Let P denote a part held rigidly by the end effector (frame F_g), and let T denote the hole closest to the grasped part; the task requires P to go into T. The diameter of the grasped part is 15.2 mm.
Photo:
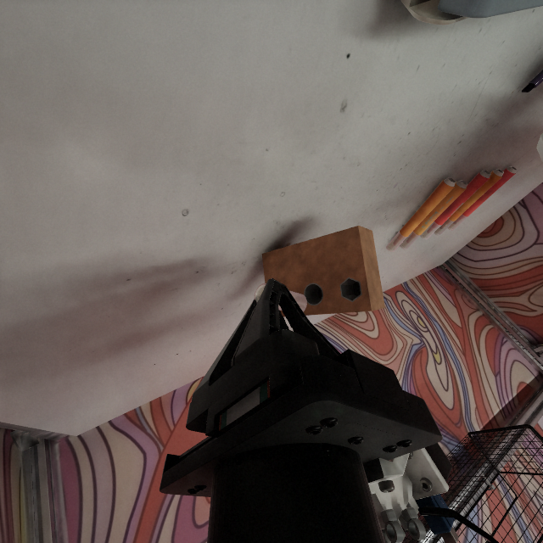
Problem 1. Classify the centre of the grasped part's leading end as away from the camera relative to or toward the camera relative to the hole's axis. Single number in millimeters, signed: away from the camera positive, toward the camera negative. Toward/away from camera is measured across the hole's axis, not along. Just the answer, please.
-6.4
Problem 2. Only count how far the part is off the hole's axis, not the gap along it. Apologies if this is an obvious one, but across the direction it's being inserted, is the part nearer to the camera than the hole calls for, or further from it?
nearer
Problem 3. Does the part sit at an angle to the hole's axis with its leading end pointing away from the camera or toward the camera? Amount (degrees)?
Toward, 6 degrees
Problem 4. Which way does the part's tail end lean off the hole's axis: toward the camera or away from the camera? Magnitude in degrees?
Away, 6 degrees
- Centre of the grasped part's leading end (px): [299, 304]
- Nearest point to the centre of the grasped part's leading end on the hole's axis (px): [291, 296]
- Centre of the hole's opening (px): [313, 294]
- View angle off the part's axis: 43 degrees
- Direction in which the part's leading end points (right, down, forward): [0.74, 0.25, 0.63]
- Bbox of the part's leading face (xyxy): [291, 294, 307, 314]
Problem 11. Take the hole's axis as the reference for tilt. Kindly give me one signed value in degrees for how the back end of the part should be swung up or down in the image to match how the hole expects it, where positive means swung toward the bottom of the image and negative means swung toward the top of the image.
+15°
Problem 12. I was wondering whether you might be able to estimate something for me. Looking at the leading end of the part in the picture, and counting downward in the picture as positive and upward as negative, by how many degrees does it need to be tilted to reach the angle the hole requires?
-15°
